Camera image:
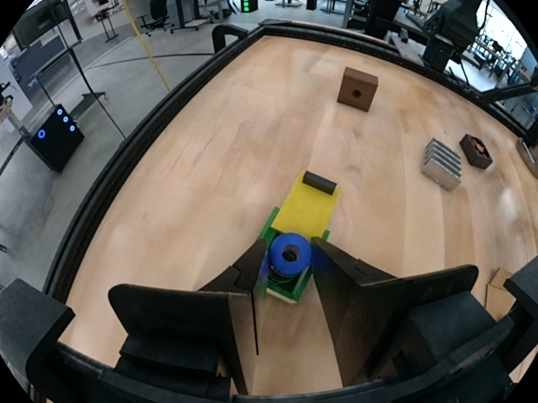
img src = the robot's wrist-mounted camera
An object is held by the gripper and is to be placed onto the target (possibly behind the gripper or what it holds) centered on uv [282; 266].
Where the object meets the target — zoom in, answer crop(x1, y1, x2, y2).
crop(240, 220, 340, 320)
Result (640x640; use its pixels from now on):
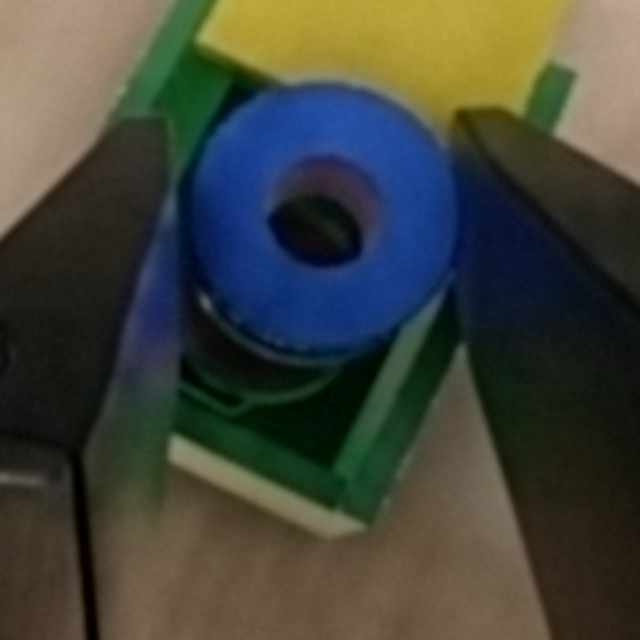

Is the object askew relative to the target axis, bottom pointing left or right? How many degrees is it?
Right, 0.7 degrees

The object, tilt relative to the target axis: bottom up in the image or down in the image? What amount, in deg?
Up, 3.8 degrees

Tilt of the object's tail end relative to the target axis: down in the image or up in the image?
Down
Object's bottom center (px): [311, 243]
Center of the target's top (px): [270, 295]
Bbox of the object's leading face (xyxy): [189, 126, 432, 364]
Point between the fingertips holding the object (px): [308, 166]
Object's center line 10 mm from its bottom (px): [320, 221]
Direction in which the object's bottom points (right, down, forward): [0.02, 0.42, 0.91]
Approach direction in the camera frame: [0.01, 0.48, 0.88]
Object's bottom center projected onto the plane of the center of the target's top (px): [296, 287]
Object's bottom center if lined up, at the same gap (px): [281, 253]
